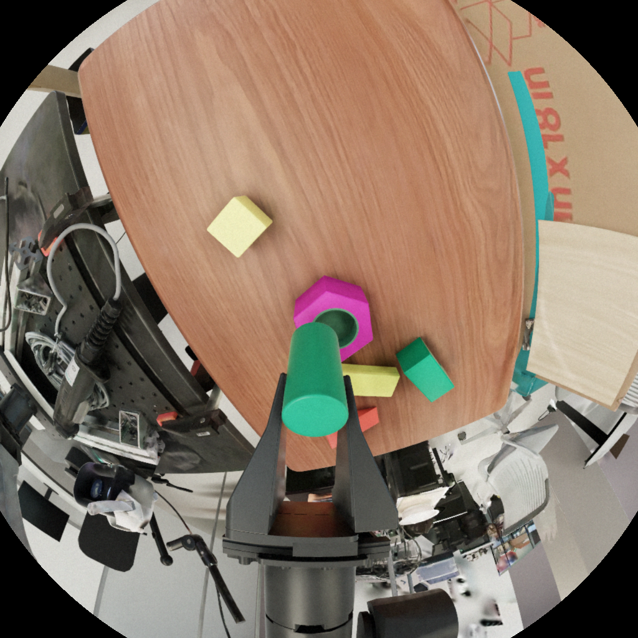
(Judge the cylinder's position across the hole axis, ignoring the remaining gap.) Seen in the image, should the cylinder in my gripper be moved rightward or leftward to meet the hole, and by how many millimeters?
Rightward, 14.2 mm
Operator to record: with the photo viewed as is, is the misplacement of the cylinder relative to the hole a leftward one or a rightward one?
Leftward
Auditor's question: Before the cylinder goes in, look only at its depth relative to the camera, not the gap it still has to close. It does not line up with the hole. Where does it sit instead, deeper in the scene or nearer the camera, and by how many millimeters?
Nearer the camera, 6.8 mm
